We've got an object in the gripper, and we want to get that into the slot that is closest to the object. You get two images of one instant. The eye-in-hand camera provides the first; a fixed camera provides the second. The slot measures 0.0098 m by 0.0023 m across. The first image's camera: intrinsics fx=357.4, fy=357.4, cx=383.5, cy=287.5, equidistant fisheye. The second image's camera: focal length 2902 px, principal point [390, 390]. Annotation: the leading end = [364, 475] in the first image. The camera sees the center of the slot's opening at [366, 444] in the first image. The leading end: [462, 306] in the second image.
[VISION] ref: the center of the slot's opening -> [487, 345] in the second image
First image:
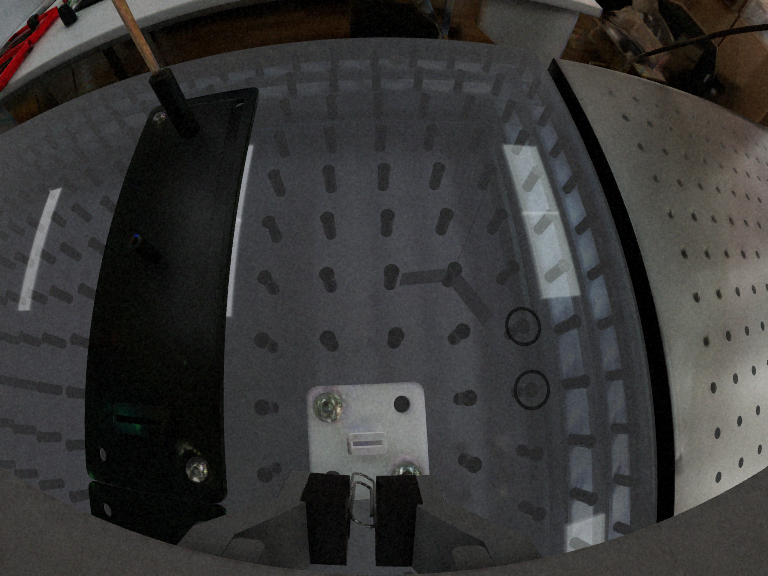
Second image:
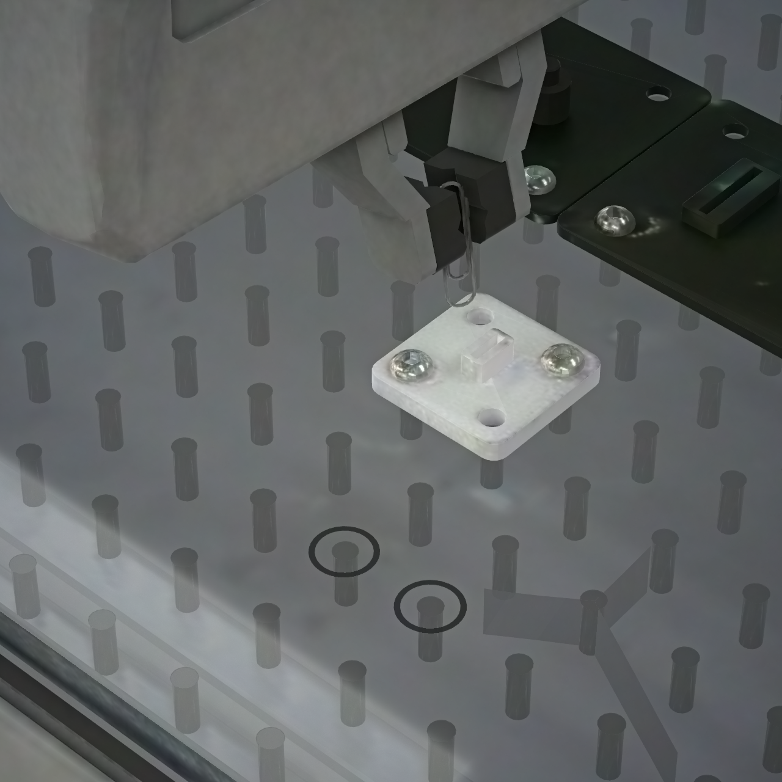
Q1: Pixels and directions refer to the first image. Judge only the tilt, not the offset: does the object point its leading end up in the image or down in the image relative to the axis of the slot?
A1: up
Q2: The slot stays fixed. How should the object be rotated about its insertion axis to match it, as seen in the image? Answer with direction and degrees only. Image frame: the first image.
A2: counterclockwise 30 degrees
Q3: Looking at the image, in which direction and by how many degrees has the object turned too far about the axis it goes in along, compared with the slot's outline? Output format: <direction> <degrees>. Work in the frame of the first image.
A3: clockwise 30
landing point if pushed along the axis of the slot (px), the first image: [364, 471]
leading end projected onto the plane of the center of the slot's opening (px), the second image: [461, 325]
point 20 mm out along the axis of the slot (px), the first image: [365, 452]
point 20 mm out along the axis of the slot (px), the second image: [489, 279]
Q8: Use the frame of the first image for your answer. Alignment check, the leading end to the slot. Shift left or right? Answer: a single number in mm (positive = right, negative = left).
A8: 0.7
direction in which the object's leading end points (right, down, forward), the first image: [-0.03, 0.20, 0.98]
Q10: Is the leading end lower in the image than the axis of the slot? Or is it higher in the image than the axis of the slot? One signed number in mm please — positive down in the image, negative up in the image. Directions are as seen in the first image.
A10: 9.1
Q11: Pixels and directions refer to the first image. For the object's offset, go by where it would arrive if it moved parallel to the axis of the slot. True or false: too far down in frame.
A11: True
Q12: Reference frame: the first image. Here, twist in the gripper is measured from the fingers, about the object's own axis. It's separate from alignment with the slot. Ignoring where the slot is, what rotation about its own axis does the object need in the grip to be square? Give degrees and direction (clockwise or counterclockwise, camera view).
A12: 25° counterclockwise
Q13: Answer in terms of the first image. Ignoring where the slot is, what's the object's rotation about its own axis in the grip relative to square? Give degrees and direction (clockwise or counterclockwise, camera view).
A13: 25° clockwise
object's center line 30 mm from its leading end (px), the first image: [361, 515]
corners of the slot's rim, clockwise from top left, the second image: [470, 354], [497, 333], [504, 337], [477, 358]
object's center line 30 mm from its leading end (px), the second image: [452, 198]
